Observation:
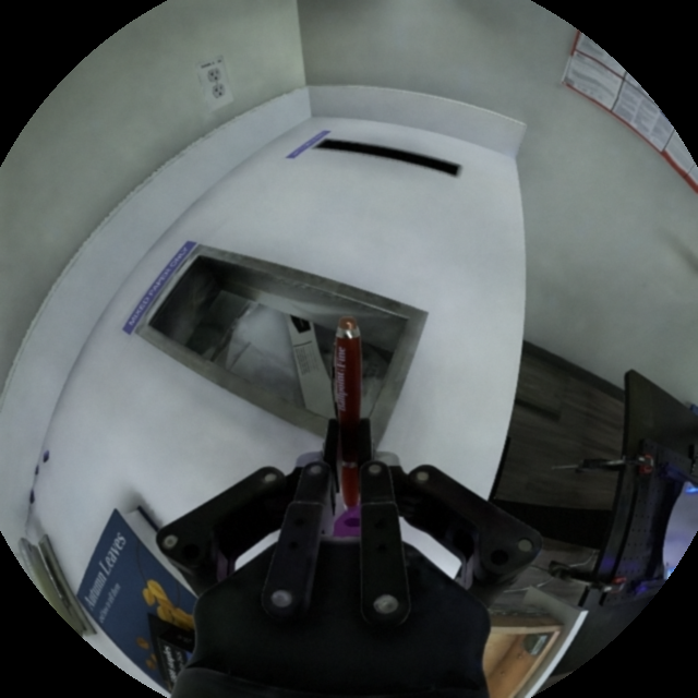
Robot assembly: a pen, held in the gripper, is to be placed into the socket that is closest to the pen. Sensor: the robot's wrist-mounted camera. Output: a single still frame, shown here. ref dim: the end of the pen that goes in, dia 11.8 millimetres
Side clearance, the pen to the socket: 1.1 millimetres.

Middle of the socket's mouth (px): (354, 522)
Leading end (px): (351, 514)
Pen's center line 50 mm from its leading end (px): (351, 464)
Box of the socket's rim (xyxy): [343, 517, 364, 527]
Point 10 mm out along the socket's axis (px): (354, 509)
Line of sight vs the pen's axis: 36°
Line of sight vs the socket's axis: 62°
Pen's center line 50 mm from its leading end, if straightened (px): (352, 447)
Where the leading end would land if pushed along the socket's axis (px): (351, 518)
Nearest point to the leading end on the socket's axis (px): (354, 518)
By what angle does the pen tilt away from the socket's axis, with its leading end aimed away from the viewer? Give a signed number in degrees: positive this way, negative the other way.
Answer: 27
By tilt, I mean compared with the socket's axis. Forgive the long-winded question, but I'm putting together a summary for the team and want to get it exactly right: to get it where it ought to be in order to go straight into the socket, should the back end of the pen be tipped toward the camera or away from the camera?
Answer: Away
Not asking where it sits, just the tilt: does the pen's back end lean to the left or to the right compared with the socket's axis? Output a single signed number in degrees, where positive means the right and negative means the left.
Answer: 0
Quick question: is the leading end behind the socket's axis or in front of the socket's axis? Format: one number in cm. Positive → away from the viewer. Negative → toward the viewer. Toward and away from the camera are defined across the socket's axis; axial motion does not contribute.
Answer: 0.63
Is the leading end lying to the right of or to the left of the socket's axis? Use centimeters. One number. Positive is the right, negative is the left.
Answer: -0.19
